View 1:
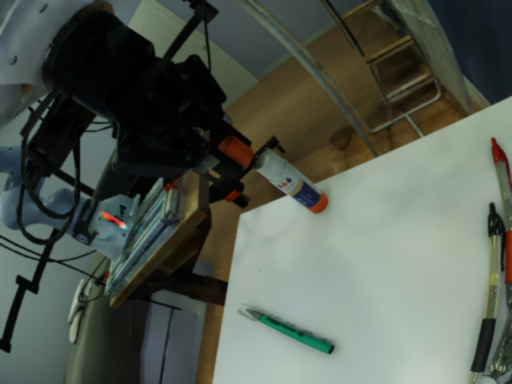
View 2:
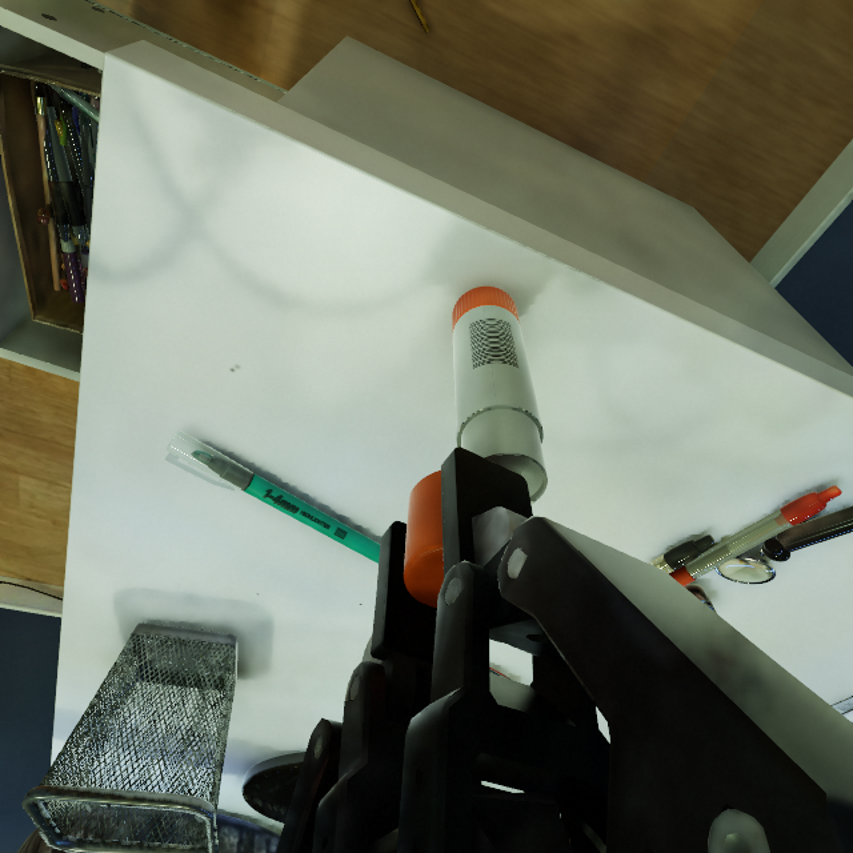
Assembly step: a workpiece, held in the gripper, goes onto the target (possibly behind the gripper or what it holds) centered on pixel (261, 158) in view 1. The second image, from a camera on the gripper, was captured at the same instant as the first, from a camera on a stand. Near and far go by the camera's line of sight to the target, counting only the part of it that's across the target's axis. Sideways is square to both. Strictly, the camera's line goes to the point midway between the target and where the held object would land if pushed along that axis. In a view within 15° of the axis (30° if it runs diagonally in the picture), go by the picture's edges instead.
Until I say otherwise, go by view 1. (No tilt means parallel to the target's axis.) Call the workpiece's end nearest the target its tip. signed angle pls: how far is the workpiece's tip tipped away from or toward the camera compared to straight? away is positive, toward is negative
-2°

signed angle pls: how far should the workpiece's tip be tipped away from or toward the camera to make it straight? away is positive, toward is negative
+2°

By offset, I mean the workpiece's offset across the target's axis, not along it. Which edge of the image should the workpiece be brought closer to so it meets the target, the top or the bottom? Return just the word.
top

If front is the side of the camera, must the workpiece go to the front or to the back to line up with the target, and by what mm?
To the front, 6.3 mm.

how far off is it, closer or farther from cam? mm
farther, 6.3 mm
